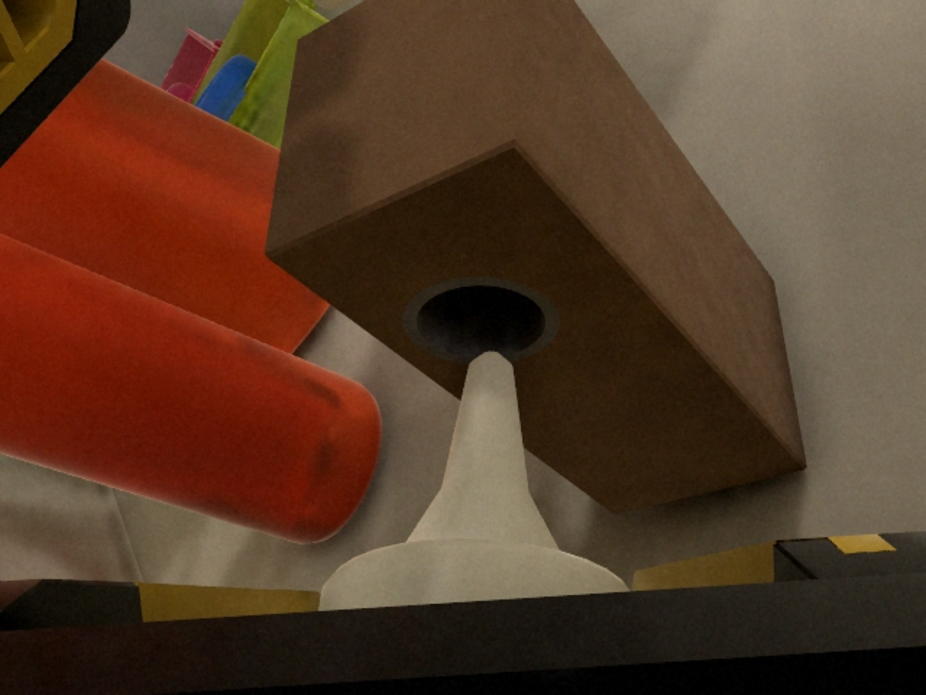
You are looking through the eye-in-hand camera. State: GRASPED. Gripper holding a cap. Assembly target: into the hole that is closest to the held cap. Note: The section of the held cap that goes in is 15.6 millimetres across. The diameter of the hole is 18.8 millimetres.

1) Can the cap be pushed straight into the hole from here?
No. Move the cap 1.6 mm to the left and 3.6 mm toward the viewer. Then guide it straight in.
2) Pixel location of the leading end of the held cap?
[491, 356]
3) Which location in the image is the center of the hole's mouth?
[480, 323]
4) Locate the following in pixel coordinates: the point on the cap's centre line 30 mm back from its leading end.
[483, 547]
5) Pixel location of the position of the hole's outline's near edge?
[481, 285]
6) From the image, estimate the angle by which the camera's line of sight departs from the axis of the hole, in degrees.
56°
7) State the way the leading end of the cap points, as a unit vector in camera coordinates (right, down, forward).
[0.05, -0.83, 0.55]
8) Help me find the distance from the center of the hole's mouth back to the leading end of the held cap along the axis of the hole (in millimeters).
3.5 mm
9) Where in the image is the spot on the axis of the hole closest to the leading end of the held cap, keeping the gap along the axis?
[480, 343]
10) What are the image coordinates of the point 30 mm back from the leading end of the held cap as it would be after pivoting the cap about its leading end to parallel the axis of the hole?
[489, 549]
